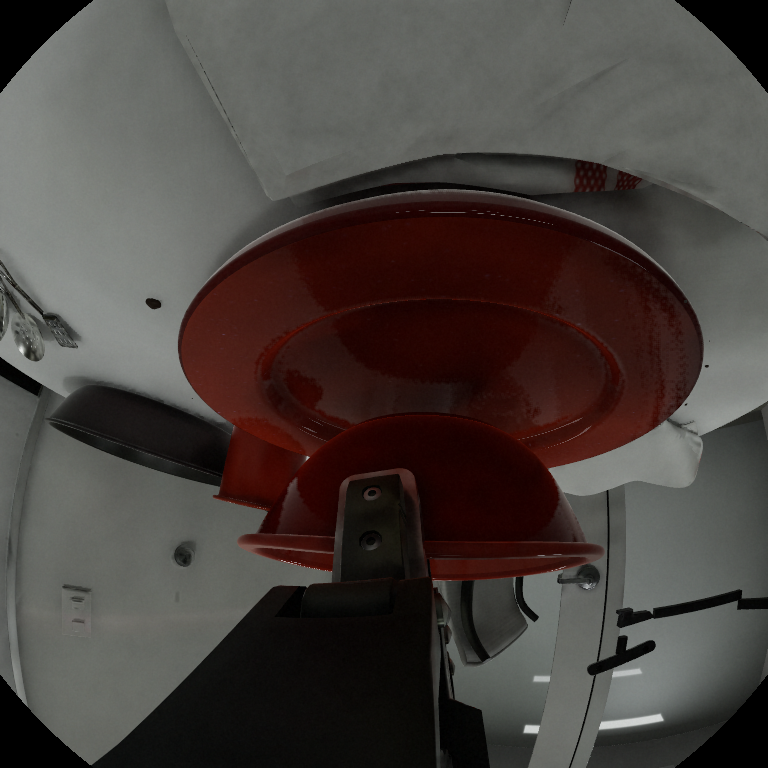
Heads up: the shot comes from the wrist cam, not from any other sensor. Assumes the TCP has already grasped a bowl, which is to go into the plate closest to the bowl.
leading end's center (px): (426, 458)
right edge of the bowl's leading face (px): (514, 457)
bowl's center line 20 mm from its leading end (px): (424, 493)
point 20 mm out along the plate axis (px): (446, 464)
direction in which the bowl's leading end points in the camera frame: [0.09, -0.80, 0.59]
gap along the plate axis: 14.5 mm
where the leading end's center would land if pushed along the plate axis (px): (427, 432)
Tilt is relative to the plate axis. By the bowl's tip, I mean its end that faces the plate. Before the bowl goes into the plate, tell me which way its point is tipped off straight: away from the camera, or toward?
Away
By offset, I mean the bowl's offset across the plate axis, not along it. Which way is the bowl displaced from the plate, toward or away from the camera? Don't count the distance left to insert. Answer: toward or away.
away
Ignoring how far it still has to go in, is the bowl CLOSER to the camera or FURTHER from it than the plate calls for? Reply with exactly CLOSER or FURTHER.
FURTHER
